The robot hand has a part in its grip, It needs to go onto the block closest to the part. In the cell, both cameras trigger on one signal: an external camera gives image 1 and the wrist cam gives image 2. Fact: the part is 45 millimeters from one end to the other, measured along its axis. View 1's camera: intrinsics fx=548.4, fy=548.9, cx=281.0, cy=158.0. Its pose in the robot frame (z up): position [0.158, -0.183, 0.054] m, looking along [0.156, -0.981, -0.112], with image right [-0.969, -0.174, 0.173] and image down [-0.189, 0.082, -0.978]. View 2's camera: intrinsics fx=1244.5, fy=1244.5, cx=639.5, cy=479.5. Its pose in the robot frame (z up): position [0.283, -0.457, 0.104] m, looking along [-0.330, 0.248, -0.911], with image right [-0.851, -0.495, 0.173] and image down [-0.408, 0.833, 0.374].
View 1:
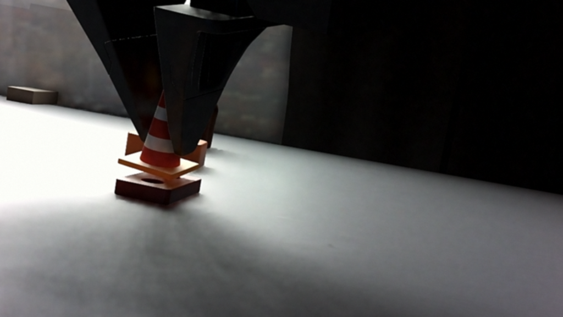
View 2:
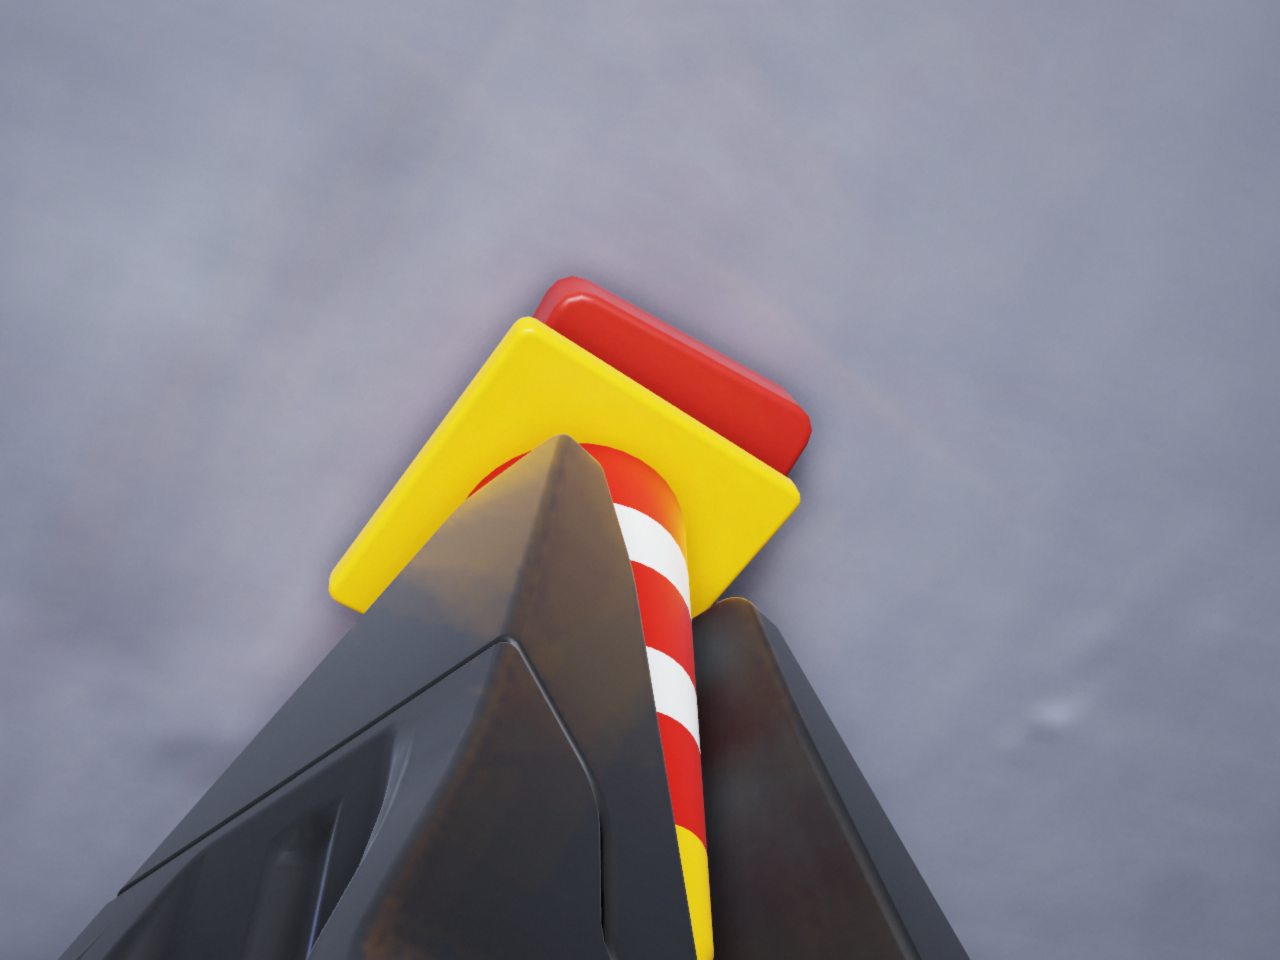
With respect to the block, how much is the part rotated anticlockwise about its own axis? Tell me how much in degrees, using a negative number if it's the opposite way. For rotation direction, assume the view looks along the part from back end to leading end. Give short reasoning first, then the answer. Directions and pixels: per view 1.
Across its leading end, its midline runs from (133, 158) to (185, 174)
Matched to the block, that would run from (131, 158) to (187, 174)
So it's rolled about 6° clockwise
=> -6

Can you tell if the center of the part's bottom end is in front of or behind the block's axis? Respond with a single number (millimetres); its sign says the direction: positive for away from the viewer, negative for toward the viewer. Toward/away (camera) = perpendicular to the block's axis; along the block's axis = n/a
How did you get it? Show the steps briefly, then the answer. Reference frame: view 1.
View 1: leading end at (159, 166), block at (161, 178)
View 2: leading end at (565, 530), block at (573, 564)
Let g be the gap along the axis, d the offset away from view 1's camera, and s the offset to the right in view 1
s ≈ -2.0 mm
In view 1 it looks 5.4 mm out along the axis: 0.98 g + 0.18 d = 5.4
In view 2 it looks -2.9 mm out along the axis: 0.45 g - 0.83 d + 0.34 s = -2.9
Solving: g = 4.6 mm, d = 5.1 mm
=> 5.1

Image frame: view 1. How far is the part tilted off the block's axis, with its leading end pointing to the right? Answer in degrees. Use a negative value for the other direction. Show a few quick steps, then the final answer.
Leading end at (159, 166)
20 mm back along its center line: (166, 125)
If it were straight, that would be at (165, 124)
The difference has a component of 0.8 px to the right
At about 2.21 px/mm, that's 0.8 / 2.21 = 0.4 mm
Its back end leans asin(0.4 / 20) = 1° that way, so its leading end points to the left
=> -1

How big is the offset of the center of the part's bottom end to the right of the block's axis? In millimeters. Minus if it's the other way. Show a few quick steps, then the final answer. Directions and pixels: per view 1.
Leading end at (159, 166), block at (161, 178)
Gap along the axis ≈ 4.6 mm
Pushed straight on, it lands at (157, 175)
Its miss has a component of 4.3 px to the left
Scale that way ≈ 2.19 px/mm
Offset = 4.3 / 2.19 = 2.0 mm
=> -2.0

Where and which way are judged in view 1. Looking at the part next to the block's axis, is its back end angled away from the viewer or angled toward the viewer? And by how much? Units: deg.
8° toward

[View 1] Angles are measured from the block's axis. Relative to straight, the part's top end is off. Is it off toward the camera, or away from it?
toward
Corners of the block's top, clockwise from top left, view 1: (114, 178), (154, 168), (202, 178), (170, 190)
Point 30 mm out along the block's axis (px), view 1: (171, 114)
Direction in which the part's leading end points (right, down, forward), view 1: [-0.21, 0.95, 0.24]
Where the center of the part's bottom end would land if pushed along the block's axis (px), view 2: (559, 508)
